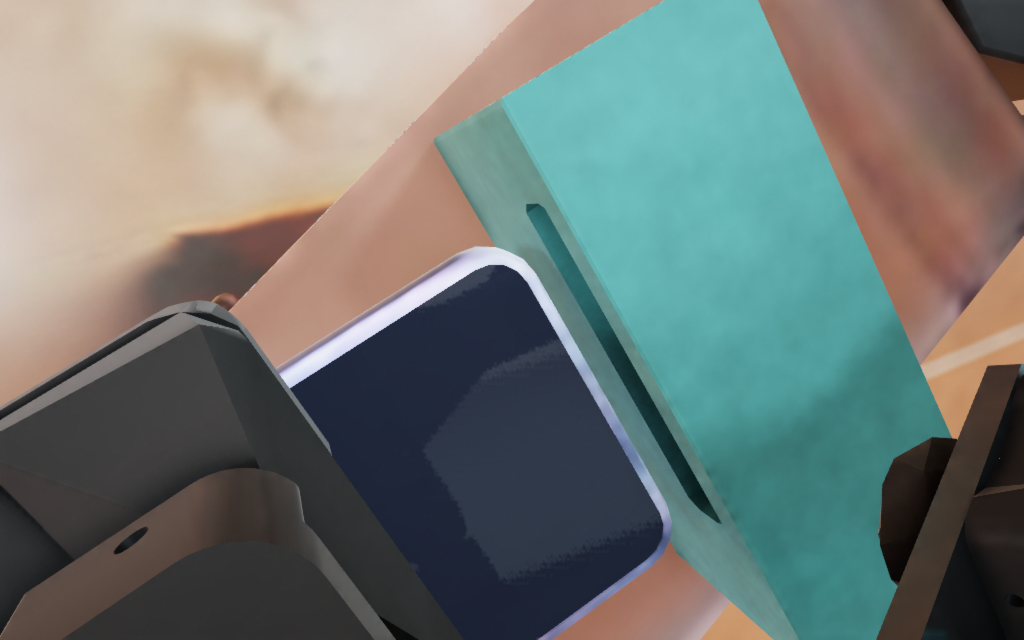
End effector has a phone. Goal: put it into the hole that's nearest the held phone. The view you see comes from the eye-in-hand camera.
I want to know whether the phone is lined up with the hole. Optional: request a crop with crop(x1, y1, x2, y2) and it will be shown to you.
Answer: crop(330, 0, 920, 590)
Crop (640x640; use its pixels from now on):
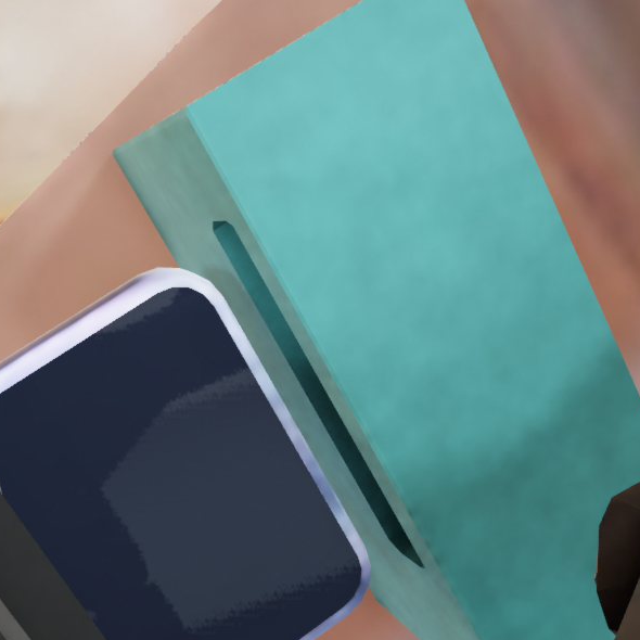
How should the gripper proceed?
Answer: Twist the phone 2.4 degrees counterclockwise, as seen from its tail end. Then slide it straight in.
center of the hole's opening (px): [320, 401]
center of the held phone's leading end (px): [290, 423]
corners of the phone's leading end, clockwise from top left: [194, 268], [213, 274], [380, 568], [353, 545]
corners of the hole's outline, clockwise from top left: [207, 221], [229, 220], [427, 572], [393, 547]
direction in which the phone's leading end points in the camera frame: [0.83, -0.54, 0.15]
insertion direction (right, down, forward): [0.82, -0.54, 0.16]
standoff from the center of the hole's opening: 7 mm
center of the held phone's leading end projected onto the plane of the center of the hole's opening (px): [320, 402]
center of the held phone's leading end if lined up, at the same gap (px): [290, 422]
